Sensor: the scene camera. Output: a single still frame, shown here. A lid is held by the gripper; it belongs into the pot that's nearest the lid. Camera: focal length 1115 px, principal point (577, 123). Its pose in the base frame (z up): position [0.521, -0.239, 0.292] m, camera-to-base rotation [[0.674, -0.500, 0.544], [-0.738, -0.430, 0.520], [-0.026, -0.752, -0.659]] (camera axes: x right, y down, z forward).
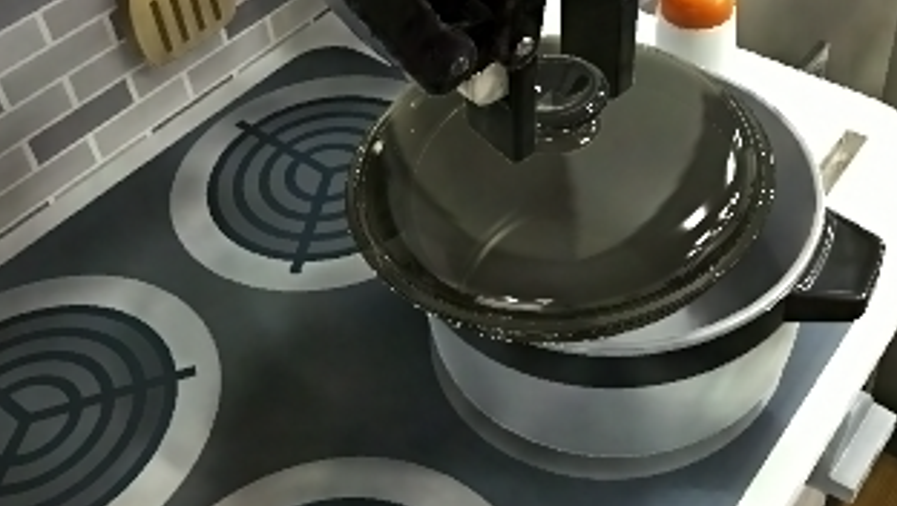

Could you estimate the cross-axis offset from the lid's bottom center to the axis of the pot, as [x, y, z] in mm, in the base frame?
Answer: [18.8, -2.9, 0.0]
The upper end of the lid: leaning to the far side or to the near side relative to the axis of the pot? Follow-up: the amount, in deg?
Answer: Far side, 1°
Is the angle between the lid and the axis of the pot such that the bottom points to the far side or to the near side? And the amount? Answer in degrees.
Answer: Near side, 1°
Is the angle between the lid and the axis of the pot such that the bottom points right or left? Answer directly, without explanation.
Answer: Right
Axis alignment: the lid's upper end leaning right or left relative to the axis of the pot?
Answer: Left
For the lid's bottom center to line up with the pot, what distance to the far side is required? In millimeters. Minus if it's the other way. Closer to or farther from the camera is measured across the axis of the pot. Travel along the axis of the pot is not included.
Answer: 11.8
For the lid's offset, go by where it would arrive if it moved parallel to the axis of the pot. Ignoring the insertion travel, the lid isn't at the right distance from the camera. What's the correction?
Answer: Move it farther from the camera.
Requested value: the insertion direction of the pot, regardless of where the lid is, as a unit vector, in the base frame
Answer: [0.00, 0.00, -1.00]
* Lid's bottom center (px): (561, 191)
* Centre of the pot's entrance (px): (612, 180)
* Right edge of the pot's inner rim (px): (813, 174)
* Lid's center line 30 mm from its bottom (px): (553, 109)
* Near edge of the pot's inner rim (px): (621, 342)
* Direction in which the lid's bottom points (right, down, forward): [0.06, 0.77, 0.64]
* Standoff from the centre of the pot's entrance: 7.7 mm
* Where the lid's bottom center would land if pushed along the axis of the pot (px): (562, 210)
